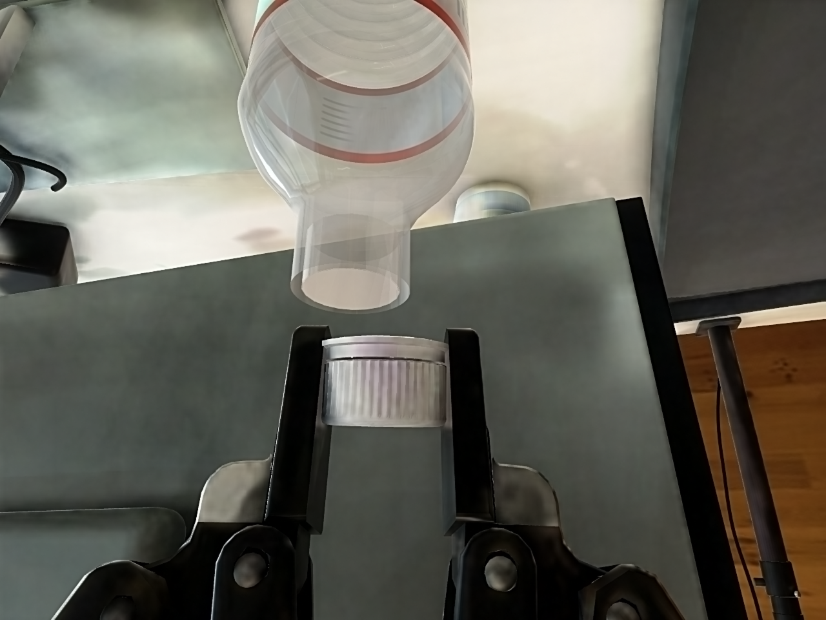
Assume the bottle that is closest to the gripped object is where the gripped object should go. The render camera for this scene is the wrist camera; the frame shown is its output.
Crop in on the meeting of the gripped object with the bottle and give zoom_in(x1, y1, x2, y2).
zoom_in(240, 170, 550, 480)
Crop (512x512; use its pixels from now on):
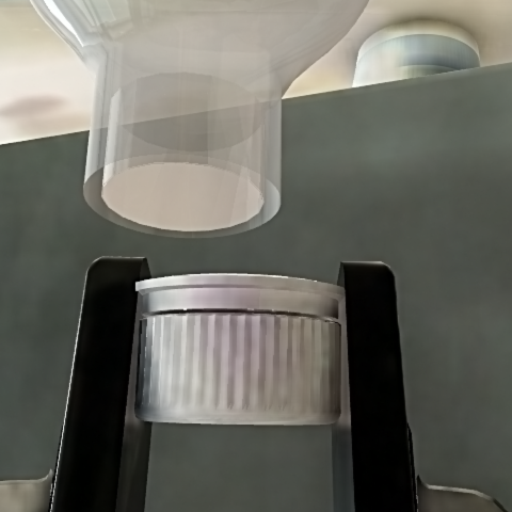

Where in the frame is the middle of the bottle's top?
(183,200)

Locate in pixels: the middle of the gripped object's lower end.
(240,287)

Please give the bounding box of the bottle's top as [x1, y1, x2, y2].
[101, 162, 263, 231]

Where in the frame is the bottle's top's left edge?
(100,196)

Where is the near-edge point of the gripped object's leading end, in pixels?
(246,271)

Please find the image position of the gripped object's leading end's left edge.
(130,284)

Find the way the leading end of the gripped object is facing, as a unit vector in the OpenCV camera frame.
[0.02, -0.98, 0.20]

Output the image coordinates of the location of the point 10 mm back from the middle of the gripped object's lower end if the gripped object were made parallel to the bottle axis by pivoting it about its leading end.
(239,365)

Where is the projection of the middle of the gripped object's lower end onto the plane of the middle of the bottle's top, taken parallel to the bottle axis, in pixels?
(243,185)

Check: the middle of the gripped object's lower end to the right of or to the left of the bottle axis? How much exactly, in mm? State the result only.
7.9 mm right

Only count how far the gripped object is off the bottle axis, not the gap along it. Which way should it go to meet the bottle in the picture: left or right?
Left

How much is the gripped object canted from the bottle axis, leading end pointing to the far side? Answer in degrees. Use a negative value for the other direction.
-12

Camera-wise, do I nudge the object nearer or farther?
farther

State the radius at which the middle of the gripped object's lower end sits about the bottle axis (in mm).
9.7
